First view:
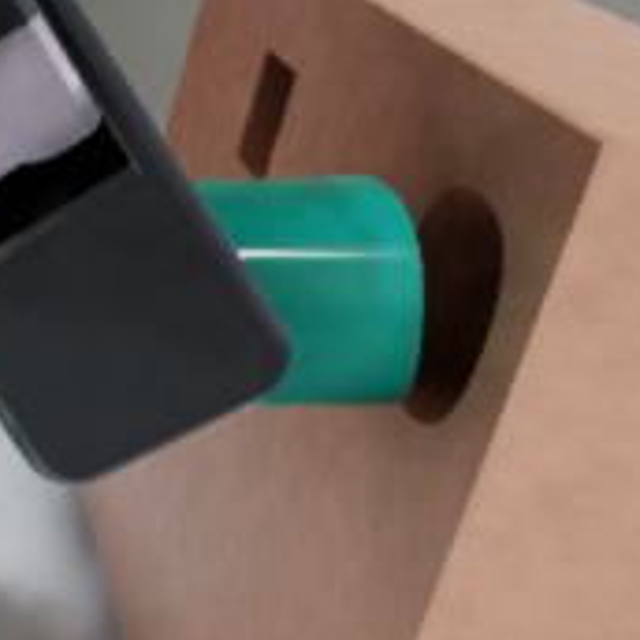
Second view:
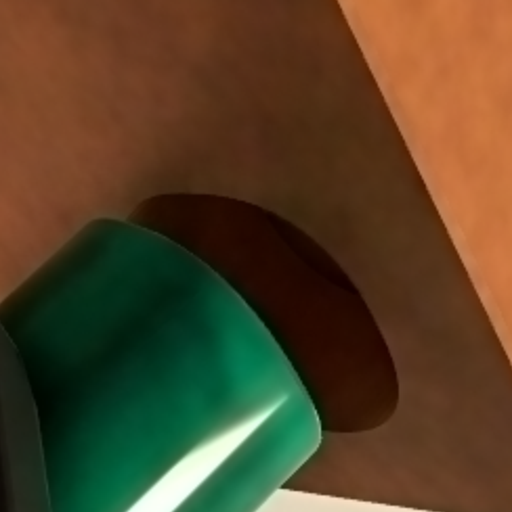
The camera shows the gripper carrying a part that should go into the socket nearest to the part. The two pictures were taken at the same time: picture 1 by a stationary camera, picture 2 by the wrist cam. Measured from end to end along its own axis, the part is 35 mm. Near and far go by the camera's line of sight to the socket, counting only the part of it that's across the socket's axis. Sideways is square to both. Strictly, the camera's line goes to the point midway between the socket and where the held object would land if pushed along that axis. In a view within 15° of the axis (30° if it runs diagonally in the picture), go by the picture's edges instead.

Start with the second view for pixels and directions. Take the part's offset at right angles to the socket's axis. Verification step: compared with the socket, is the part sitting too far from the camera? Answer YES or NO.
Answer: NO
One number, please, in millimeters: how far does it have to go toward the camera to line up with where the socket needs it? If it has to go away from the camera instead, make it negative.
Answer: -1 mm
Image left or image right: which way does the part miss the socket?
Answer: Image left
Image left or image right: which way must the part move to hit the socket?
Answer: Image right
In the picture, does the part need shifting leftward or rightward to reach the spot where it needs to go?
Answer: It needs shifting rightward.
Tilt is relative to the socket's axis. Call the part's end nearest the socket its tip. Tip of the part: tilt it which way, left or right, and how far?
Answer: 4.9° to the left
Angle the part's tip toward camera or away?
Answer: away
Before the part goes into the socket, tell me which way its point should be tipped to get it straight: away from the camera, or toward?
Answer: Away
